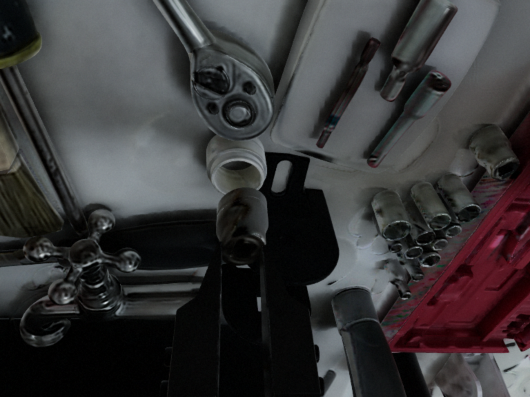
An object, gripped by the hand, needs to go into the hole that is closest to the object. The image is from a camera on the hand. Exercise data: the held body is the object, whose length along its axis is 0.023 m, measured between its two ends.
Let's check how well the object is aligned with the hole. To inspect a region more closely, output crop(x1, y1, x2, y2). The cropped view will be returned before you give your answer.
crop(160, 100, 340, 280)
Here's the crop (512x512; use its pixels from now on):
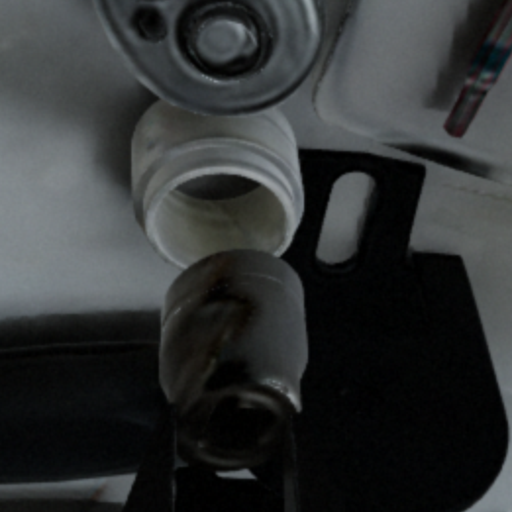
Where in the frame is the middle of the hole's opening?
x=220, y=225
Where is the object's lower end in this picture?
x=231, y=300
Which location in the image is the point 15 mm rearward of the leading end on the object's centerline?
x=233, y=377
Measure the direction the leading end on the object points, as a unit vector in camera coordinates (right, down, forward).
[-0.05, -0.65, 0.76]
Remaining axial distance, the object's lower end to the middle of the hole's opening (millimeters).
27.6 mm
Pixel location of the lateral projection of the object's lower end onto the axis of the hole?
x=234, y=349
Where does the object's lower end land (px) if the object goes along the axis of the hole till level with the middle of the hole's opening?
x=217, y=178
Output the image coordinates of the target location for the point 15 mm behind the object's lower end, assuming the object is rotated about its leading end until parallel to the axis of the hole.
x=240, y=380
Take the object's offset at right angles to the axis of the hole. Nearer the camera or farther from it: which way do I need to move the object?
Farther from it.
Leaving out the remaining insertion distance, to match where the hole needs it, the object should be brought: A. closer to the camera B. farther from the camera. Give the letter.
B
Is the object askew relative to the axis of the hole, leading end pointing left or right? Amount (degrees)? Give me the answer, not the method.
4° right
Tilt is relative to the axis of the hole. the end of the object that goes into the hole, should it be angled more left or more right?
left
